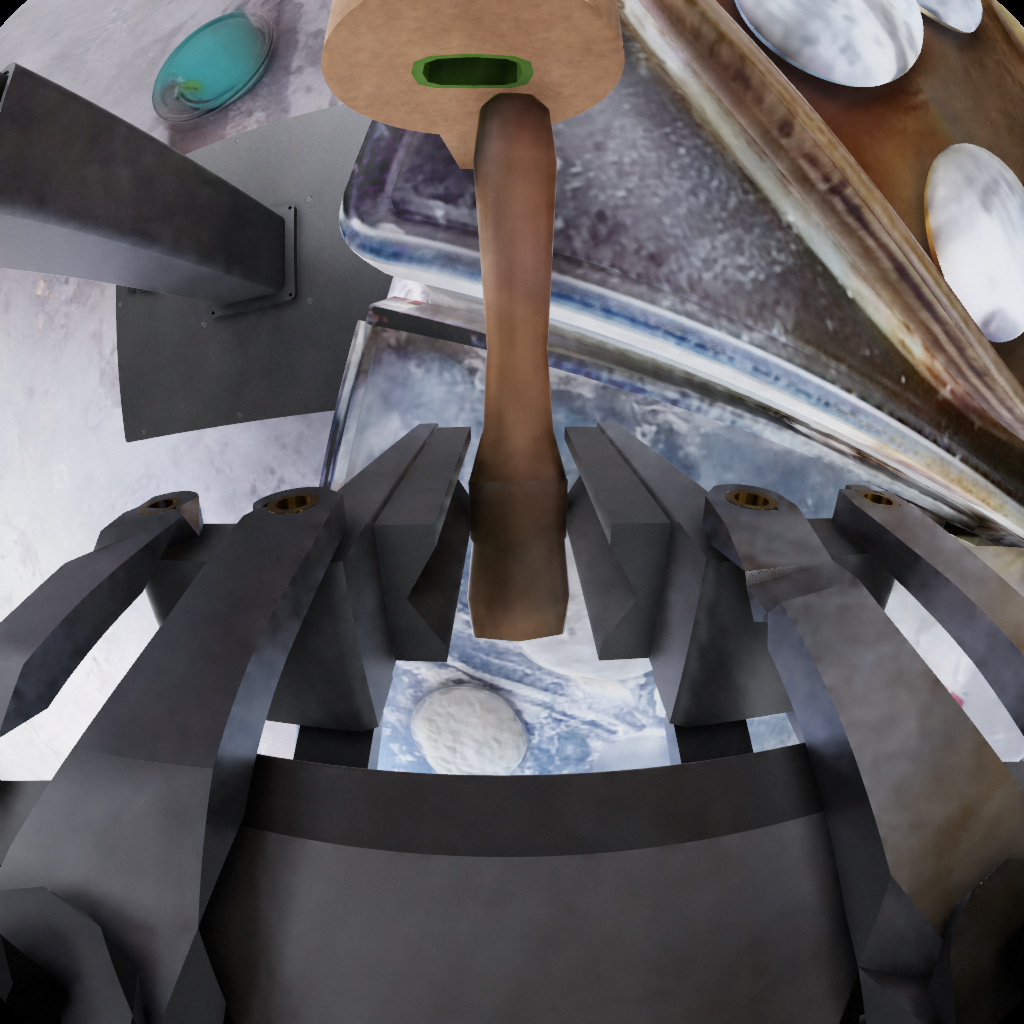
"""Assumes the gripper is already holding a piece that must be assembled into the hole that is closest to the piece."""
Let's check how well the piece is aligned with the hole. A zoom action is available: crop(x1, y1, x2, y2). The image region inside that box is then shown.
crop(380, 0, 790, 410)
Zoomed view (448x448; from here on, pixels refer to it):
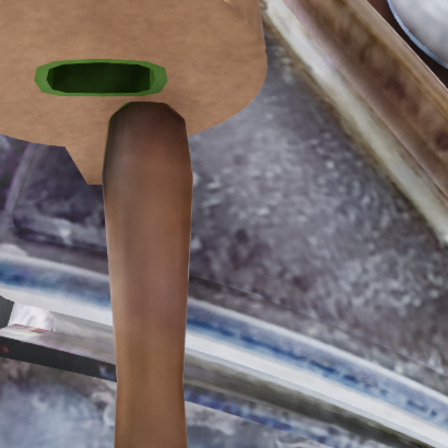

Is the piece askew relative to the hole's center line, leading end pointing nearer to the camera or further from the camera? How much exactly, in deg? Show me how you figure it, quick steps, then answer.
Leading end at [146, 104]
50 mm back along its center line: [149, 290]
If it were straight, that would be at [149, 296]
The difference has a component of 5.1 px nearer to the camera
At about 1.13 px/mm, that's 5.1 / 1.13 = 4.5 mm
Its rear end leans asin(4.5 / 50) = 5° that way, so its leading end points further from the camera
Answer: 5 degrees further

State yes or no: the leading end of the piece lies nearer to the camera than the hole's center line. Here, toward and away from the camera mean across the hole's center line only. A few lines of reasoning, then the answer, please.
Leading end at [146, 104], hole at [101, 78]
Gap along the axis ≈ 9.5 mm
Pushed straight in, it lands at [146, 75]
Its miss has a component of 2.6 px nearer to the camera
Scale that way ≈ 2.24 px/mm
Offset = 2.6 / 2.24 = 1.2 mm
Answer: yes

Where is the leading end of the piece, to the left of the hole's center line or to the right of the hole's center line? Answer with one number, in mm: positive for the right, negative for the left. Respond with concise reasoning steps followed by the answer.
Leading end at [146, 104], hole at [101, 78]
Gap along the axis ≈ 9.5 mm
Pushed straight in, it lands at [146, 75]
Its miss has a component of 45.4 px to the right
Scale that way ≈ 4.26 px/mm
Offset = 45.4 / 4.26 = 10.7 mm
Answer: +10.7
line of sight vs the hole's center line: 53 degrees
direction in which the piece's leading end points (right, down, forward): [-0.01, -0.99, -0.17]
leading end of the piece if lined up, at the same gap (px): [100, 107]
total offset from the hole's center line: 10.7 mm
